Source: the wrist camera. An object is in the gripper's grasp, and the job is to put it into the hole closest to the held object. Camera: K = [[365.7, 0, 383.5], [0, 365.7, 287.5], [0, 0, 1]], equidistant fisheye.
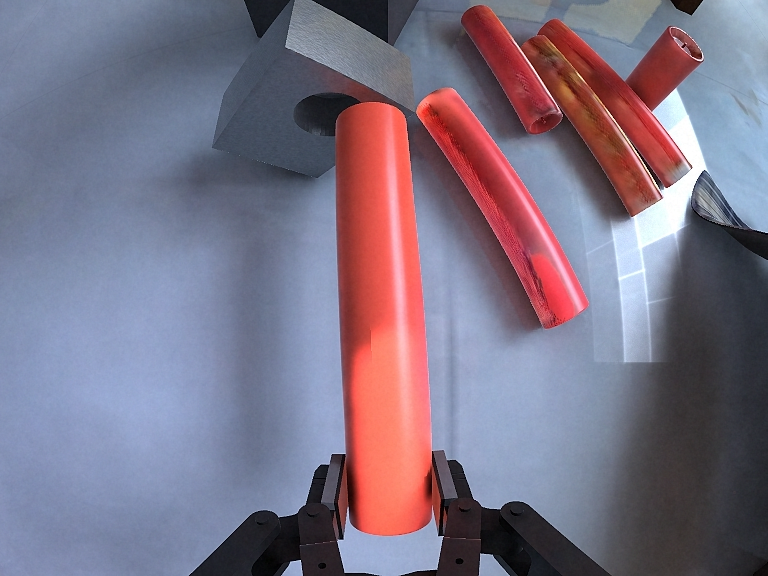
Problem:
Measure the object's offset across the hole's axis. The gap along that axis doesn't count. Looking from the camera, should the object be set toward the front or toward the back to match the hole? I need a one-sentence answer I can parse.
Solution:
It should be set toward the back.
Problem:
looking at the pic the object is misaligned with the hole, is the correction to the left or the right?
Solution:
to the left
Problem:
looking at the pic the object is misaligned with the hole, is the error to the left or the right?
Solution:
to the right
